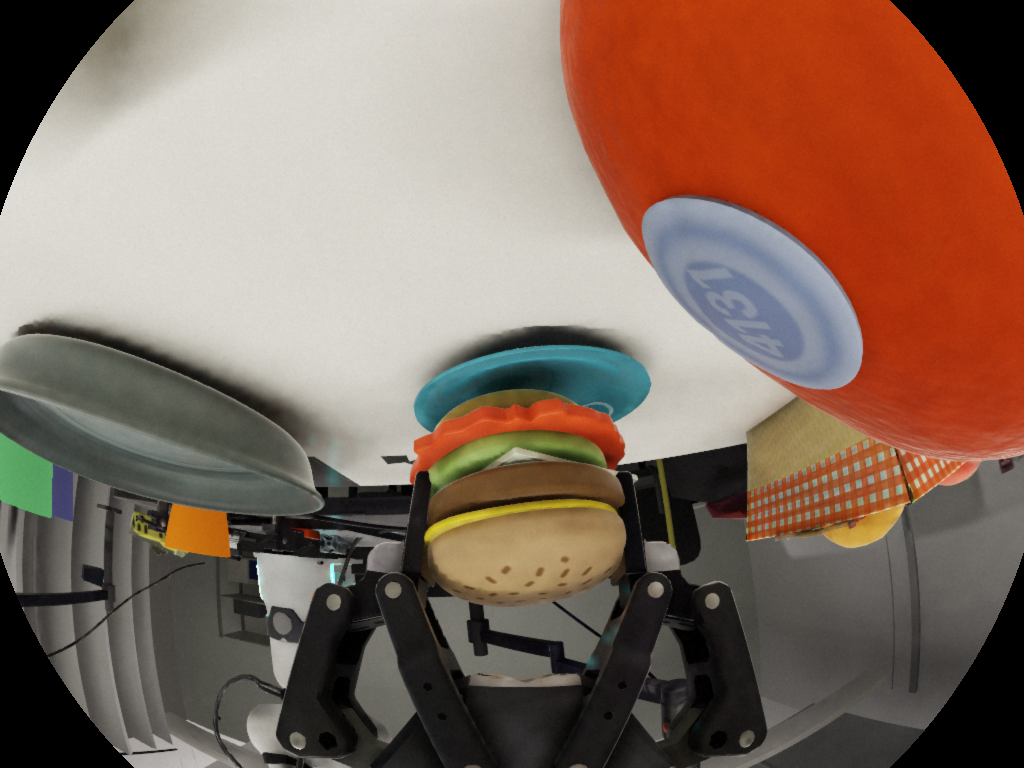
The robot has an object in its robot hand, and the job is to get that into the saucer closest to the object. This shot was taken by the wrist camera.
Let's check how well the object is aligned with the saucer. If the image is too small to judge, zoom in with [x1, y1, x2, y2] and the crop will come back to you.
[250, 220, 730, 700]
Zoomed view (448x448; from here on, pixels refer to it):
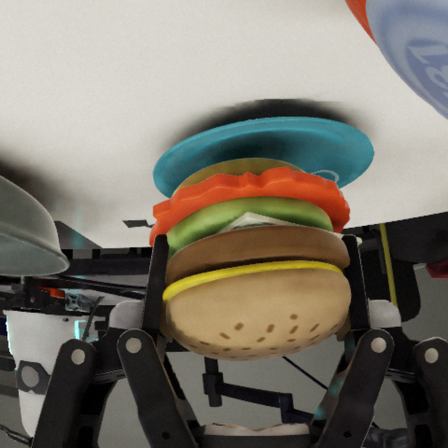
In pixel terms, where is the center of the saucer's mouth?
[267, 177]
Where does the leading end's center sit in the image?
[243, 199]
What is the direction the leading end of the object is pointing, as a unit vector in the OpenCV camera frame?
[-0.11, -0.75, 0.65]
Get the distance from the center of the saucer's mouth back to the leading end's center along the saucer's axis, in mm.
10.2 mm
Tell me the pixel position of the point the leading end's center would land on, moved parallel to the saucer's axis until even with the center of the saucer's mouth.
[241, 177]
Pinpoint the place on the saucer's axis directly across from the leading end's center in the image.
[270, 199]
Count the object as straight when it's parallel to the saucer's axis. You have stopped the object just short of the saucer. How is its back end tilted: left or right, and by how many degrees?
Right, 2°
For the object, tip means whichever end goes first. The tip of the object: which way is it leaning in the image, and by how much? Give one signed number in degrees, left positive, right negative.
2°
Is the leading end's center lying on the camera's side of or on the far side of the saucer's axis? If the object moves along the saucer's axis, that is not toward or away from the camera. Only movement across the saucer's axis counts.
camera's side
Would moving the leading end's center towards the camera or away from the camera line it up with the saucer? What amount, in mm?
away, 3.7 mm
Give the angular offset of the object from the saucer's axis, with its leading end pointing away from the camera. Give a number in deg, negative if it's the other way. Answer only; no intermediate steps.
15
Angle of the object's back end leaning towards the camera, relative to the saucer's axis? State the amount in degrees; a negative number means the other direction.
15
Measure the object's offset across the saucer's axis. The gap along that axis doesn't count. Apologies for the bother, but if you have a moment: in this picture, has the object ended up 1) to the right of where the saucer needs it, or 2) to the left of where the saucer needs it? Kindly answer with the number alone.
2
